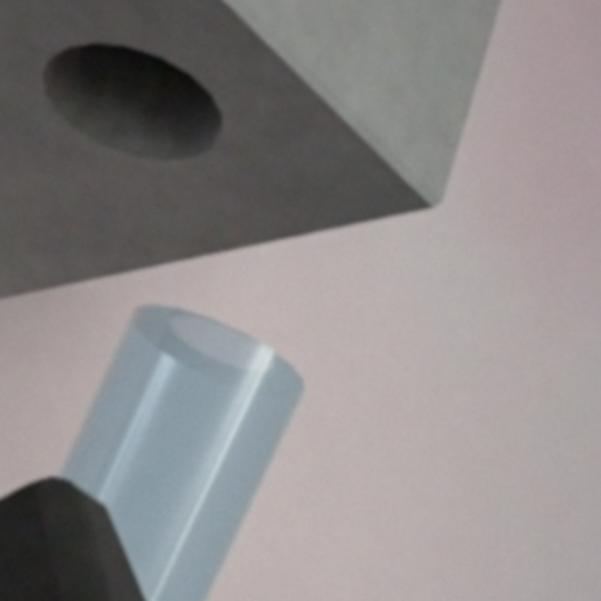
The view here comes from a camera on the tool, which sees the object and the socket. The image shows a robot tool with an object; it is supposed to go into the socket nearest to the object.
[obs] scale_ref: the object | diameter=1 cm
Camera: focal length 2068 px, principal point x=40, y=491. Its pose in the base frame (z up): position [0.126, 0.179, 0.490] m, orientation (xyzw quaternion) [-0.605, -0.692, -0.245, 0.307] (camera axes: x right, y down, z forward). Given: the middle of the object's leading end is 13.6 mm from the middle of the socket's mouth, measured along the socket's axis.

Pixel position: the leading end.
x=221, y=343

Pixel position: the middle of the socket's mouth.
x=132, y=103

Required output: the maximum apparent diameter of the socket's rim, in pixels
187 px

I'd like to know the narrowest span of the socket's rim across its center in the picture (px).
103 px

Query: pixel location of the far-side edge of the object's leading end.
x=210, y=368

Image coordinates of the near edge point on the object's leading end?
x=233, y=316

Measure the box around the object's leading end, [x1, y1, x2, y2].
[135, 295, 308, 389]

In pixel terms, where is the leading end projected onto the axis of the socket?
x=56, y=308

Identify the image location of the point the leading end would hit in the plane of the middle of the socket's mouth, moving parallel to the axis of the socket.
x=291, y=133

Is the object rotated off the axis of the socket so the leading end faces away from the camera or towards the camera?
towards

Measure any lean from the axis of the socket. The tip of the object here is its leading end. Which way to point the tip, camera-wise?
Away from the camera.

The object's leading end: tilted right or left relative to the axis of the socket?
right

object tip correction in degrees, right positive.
-6

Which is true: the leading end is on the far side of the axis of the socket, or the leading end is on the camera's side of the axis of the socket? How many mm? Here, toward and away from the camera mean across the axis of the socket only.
camera's side, 2.4 mm

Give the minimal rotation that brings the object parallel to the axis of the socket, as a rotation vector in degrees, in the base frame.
[-4, -11, -3]

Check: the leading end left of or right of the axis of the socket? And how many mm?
right, 8.9 mm

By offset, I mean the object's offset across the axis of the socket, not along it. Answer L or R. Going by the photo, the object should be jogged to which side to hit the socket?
L

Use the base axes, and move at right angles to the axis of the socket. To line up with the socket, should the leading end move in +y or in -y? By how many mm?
-y, 4.6 mm

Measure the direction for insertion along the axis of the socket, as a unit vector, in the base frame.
[-0.94, 0.35, 0.00]
